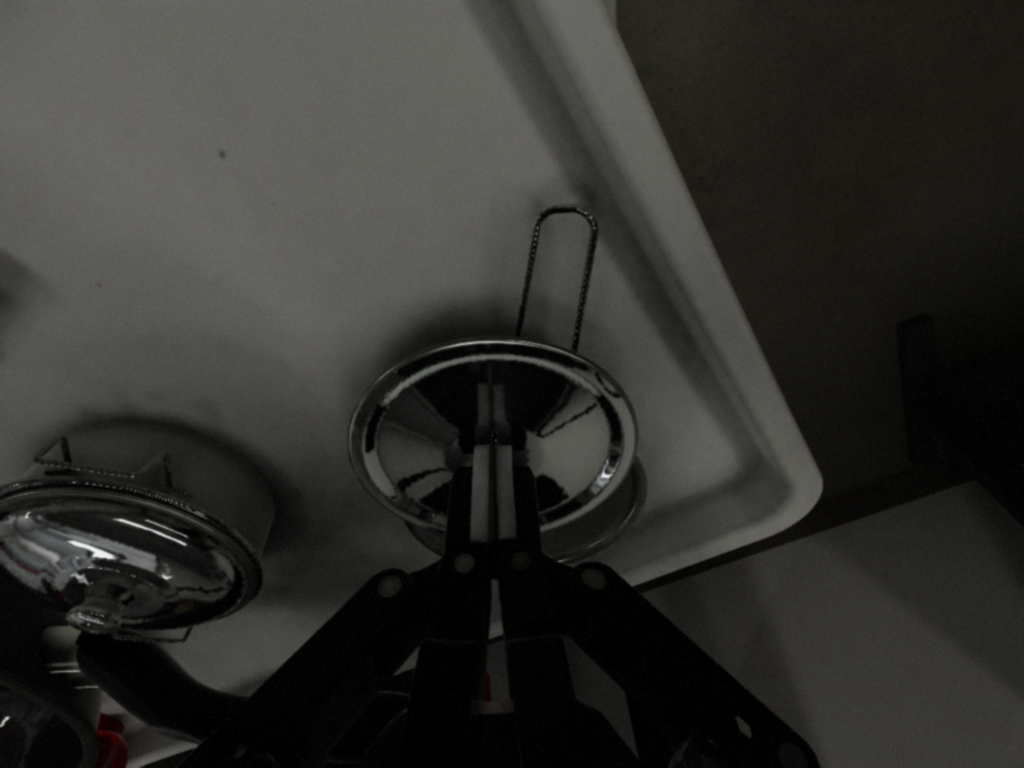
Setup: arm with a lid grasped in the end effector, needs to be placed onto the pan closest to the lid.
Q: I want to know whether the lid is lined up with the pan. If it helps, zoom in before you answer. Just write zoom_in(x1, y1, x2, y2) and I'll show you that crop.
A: zoom_in(200, 150, 750, 700)
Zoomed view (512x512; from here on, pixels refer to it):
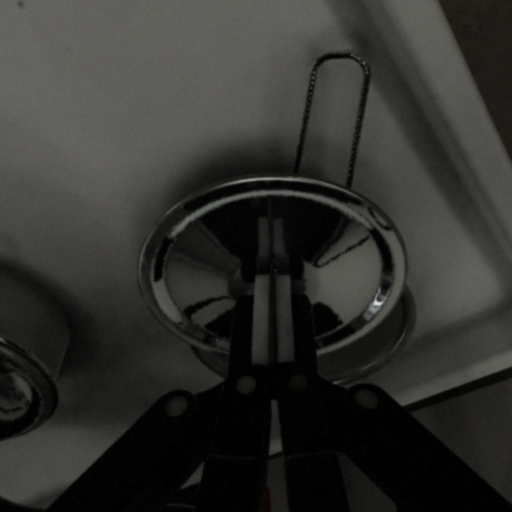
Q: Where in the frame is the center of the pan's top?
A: [302, 332]
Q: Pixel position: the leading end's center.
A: [274, 280]
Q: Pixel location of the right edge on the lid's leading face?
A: [405, 272]
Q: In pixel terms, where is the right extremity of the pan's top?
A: [416, 324]
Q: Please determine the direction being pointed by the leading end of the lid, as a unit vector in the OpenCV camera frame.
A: [-0.05, -0.64, 0.77]
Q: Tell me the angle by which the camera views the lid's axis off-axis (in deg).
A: 47
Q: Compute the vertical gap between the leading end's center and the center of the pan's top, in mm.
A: 1.9
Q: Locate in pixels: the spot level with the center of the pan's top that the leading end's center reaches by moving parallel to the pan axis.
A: [274, 276]
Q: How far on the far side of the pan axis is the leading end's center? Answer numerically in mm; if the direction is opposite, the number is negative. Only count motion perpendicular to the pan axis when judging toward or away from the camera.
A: -35.2
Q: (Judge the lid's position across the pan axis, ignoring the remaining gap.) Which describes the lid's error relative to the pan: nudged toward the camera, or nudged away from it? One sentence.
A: It's nudged toward the camera.
